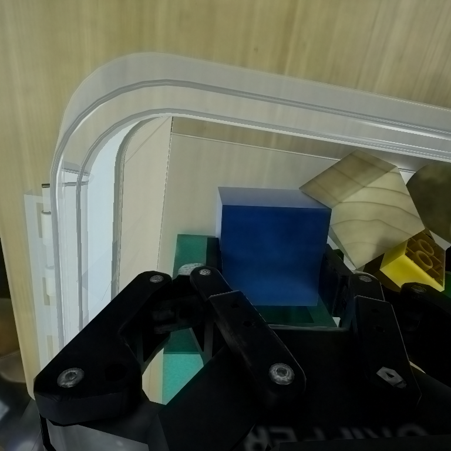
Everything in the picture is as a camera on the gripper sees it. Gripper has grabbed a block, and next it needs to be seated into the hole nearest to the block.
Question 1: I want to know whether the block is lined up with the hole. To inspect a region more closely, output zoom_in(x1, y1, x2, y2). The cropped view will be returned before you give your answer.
zoom_in(160, 140, 380, 360)
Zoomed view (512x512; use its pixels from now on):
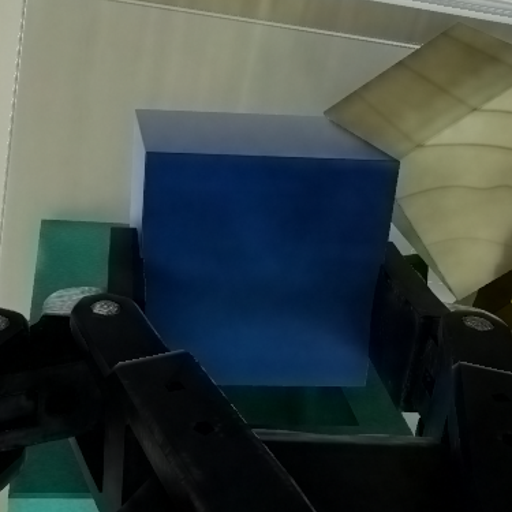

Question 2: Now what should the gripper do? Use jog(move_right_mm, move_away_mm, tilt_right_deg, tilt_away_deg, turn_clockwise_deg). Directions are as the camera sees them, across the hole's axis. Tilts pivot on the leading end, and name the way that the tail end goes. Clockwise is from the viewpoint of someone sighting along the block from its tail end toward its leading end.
jog(-0.5, 0.3, 4, -7, -2)
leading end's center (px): [231, 332]
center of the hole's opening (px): [226, 352]
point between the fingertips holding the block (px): [245, 266]
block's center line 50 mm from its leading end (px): [249, 139]
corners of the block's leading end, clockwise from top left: [126, 289], [305, 293], [366, 387], [133, 385]
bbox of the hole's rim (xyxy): [119, 293, 359, 426]
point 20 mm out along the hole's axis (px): [237, 286]
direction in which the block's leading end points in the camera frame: [-0.05, 0.96, 0.29]
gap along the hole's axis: 7 mm
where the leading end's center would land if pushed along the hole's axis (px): [228, 353]
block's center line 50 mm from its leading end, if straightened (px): [264, 149]
